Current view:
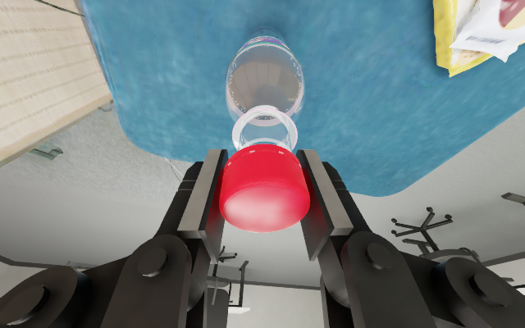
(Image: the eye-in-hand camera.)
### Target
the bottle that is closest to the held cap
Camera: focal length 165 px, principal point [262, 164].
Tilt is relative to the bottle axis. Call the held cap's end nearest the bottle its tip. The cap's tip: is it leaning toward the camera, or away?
away
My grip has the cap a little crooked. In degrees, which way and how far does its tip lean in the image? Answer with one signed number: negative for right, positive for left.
3°
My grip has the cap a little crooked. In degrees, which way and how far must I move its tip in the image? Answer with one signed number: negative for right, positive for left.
-3°
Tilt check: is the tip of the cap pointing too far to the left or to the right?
left
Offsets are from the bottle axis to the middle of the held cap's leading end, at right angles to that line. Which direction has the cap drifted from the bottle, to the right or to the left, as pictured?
It has drifted to the left.
